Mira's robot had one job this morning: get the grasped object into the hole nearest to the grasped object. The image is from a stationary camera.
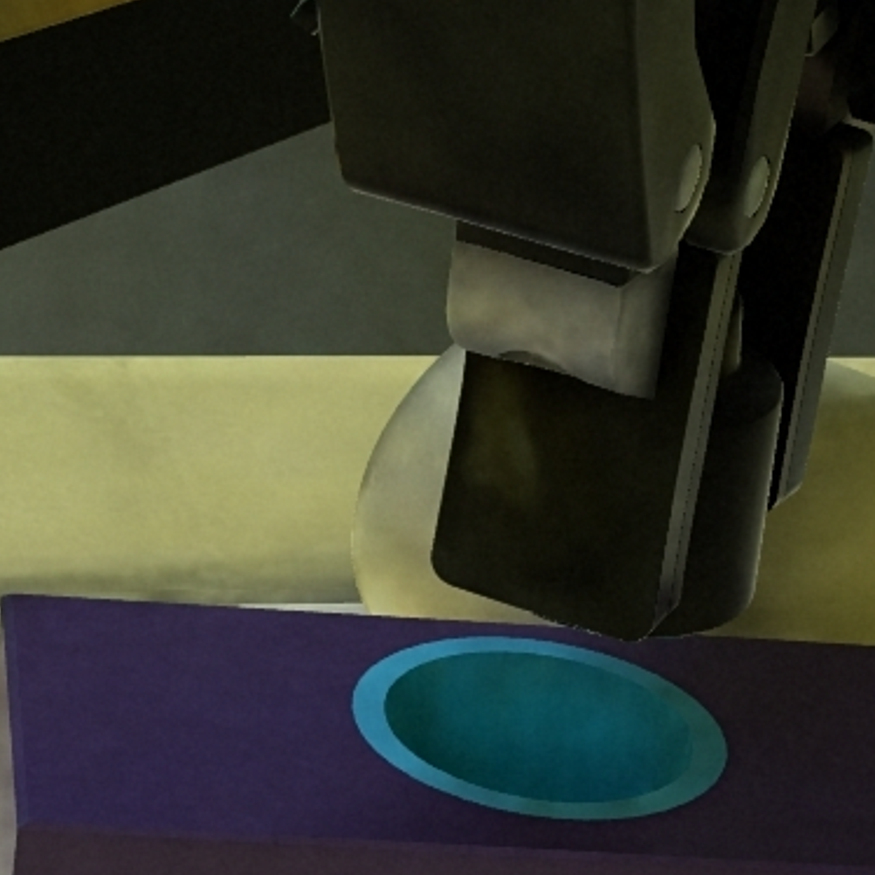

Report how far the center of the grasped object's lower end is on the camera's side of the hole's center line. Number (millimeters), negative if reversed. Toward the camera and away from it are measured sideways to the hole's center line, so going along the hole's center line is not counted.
1.1
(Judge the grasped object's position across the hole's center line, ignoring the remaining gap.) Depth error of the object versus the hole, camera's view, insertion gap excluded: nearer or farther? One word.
nearer
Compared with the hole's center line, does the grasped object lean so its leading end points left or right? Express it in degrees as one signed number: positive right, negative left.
0
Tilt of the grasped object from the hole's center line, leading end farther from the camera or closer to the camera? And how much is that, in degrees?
Farther, 1°
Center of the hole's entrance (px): (539, 724)
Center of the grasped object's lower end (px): (609, 572)
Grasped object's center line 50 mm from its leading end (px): (697, 58)
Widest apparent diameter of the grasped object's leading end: 289 px
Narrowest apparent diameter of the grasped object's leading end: 127 px
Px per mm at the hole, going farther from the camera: 4.8
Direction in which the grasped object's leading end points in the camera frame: [-0.10, 0.88, 0.47]
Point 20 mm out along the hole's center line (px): (570, 534)
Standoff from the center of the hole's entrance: 17.3 mm
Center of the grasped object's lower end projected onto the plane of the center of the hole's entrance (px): (581, 736)
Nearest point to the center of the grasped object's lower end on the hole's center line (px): (566, 560)
